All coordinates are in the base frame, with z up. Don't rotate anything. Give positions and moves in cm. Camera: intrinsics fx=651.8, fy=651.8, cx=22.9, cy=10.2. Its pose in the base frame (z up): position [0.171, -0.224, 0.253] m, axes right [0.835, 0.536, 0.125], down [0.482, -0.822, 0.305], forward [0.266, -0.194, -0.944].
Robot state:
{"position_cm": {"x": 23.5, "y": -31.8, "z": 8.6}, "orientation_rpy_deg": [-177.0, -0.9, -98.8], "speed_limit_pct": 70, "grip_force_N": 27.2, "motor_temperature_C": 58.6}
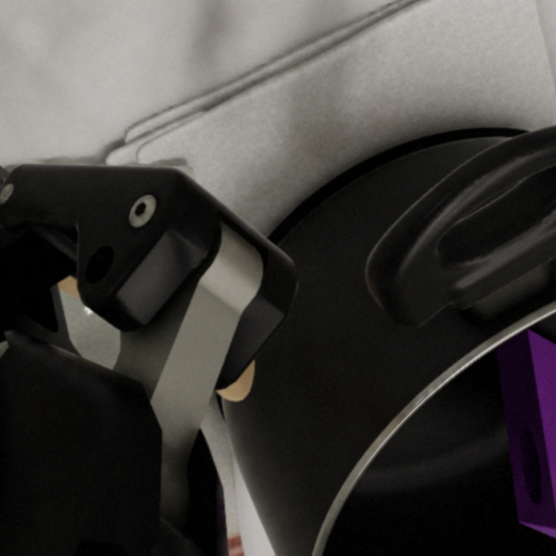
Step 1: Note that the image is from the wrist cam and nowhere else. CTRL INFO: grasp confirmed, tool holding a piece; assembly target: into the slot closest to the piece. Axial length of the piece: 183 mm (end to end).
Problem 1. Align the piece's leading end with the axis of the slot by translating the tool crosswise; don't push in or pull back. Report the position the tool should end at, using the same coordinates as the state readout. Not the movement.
{"x": 23.5, "y": -30.8, "z": 8.0}
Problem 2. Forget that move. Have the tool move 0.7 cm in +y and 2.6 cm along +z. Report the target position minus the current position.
{"x": 0.0, "y": 0.7, "z": 2.6}
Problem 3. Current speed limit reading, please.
70%
